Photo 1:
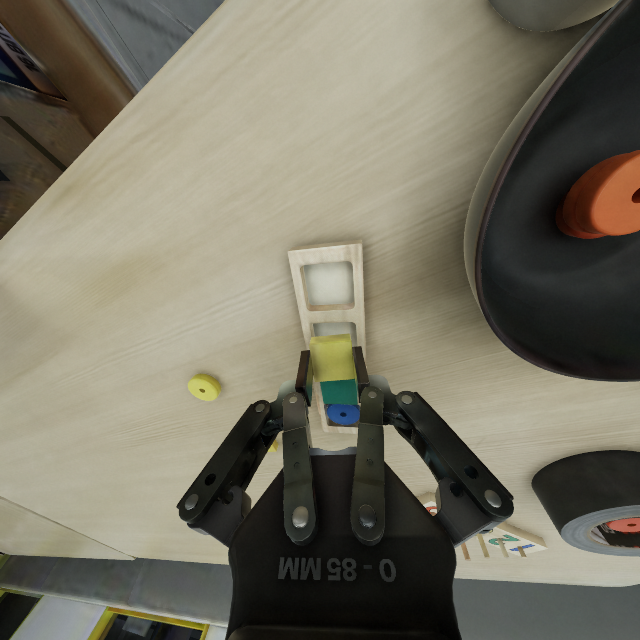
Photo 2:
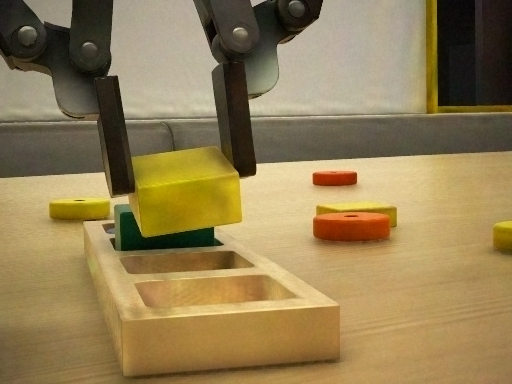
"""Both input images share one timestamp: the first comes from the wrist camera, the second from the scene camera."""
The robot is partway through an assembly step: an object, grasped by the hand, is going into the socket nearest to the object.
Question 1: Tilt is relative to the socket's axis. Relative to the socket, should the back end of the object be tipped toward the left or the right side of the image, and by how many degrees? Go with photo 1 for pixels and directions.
Toward the left side, 3 degrees
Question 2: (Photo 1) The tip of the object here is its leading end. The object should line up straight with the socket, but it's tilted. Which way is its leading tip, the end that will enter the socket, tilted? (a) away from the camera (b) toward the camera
a
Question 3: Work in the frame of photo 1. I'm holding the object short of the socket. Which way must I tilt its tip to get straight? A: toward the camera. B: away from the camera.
A
